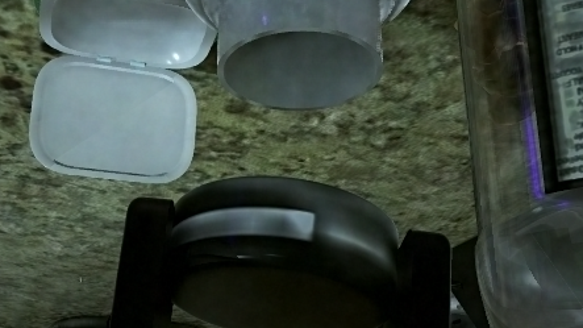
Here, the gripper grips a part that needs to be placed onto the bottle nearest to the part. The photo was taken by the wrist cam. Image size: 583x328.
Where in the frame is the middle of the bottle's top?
[299, 73]
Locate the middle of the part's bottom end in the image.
[284, 229]
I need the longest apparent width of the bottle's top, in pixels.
166
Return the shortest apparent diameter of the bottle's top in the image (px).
84
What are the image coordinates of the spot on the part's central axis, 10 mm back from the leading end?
[278, 282]
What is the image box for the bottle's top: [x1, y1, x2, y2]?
[216, 27, 383, 111]
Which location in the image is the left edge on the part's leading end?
[173, 219]
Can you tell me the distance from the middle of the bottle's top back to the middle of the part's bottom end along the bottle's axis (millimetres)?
31.1
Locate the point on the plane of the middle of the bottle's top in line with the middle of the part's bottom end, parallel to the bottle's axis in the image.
[283, 74]
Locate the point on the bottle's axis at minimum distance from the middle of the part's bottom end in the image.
[301, 228]
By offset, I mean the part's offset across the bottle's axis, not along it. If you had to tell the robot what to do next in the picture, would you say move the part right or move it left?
I'd say move it right.
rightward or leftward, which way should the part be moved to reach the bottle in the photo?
rightward
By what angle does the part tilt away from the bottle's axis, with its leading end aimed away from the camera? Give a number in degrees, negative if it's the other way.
6.6
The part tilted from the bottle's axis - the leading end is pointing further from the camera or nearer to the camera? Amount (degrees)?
6.6° further
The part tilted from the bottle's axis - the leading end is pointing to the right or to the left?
right
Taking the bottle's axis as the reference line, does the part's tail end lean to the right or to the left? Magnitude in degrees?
6.2° left
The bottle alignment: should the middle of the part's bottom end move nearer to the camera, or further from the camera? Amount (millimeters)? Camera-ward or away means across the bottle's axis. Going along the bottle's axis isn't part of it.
0.5 mm nearer
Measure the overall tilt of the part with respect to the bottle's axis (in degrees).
9.0
